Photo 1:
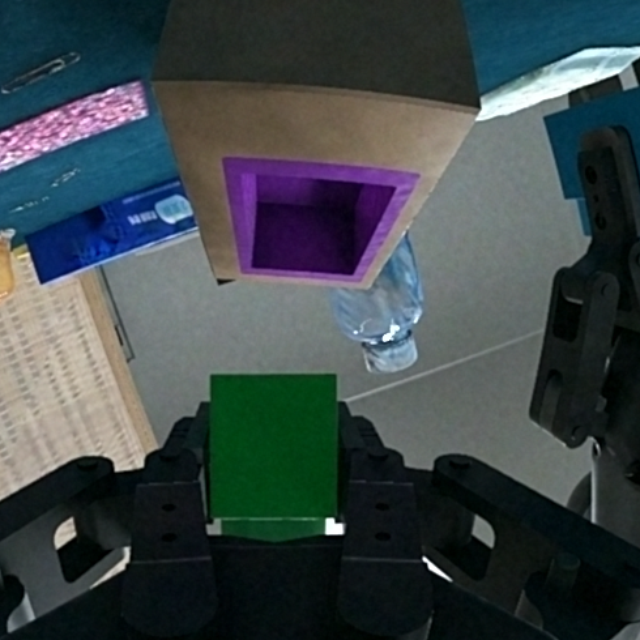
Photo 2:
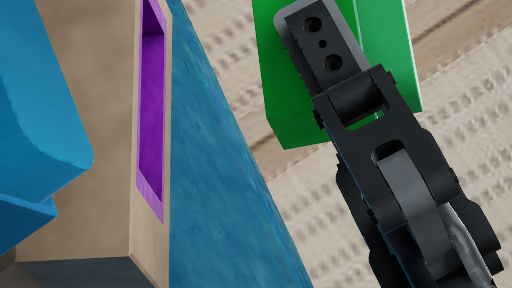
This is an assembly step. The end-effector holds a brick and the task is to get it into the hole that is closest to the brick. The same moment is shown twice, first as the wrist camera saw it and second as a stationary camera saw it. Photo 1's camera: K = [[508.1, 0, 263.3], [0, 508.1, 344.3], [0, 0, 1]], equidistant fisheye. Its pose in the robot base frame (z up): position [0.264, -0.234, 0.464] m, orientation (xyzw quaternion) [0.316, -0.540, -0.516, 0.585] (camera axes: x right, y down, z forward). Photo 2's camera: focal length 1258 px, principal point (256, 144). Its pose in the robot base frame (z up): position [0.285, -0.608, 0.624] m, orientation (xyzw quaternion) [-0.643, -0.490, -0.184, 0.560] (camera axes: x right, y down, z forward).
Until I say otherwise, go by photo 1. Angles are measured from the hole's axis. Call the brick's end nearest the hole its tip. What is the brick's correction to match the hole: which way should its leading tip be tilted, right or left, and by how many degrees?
Right, 4 degrees
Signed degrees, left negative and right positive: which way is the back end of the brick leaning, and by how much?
+4°
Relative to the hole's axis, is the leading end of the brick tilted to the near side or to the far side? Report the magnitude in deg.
near side, 6°
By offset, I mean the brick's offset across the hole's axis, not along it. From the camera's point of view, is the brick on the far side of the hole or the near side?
The far side
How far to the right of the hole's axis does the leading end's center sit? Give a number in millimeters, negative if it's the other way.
-8
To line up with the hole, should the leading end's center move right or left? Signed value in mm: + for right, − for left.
8
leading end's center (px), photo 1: (272, 376)
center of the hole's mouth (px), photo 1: (309, 235)
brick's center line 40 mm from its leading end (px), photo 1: (273, 507)
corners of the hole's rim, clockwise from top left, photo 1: (240, 173), (397, 186), (353, 275), (250, 268)
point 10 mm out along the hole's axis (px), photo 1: (307, 267)
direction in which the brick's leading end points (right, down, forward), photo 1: [0.00, -1.00, 0.08]
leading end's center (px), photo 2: (265, 56)
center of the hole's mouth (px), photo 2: (152, 97)
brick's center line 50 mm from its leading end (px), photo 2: (403, 28)
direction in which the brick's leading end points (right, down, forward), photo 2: [-0.97, 0.18, 0.16]
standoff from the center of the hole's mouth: 39 mm
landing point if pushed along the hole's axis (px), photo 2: (157, 64)
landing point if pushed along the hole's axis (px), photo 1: (281, 252)
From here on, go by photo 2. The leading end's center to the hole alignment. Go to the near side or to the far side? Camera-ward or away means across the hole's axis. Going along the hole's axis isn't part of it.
near side
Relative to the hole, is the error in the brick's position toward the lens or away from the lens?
Away from the lens
